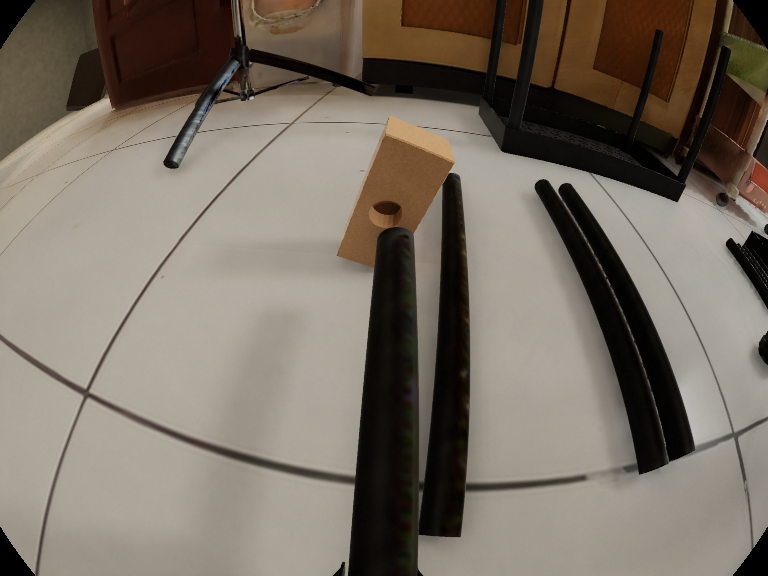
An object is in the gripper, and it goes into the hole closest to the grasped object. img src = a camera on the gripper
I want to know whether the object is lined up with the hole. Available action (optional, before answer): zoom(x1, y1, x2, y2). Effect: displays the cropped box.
zoom(300, 140, 490, 330)
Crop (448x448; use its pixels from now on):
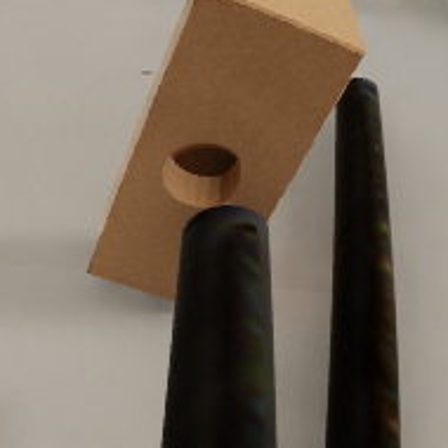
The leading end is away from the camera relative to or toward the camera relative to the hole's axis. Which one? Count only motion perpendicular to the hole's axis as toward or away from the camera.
Toward
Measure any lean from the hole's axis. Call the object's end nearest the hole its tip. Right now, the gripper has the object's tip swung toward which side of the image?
Left
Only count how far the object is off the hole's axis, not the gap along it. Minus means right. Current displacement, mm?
-6.7 mm
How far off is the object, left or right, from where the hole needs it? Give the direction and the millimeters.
6.7 mm right
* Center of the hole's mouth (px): [202, 174]
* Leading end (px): [226, 238]
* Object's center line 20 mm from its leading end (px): [224, 303]
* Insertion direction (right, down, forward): [0.07, -0.73, 0.68]
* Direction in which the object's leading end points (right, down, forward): [0.05, -0.71, 0.70]
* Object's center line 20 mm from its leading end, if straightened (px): [221, 304]
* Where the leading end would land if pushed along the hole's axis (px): [231, 165]
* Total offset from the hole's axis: 7.5 mm
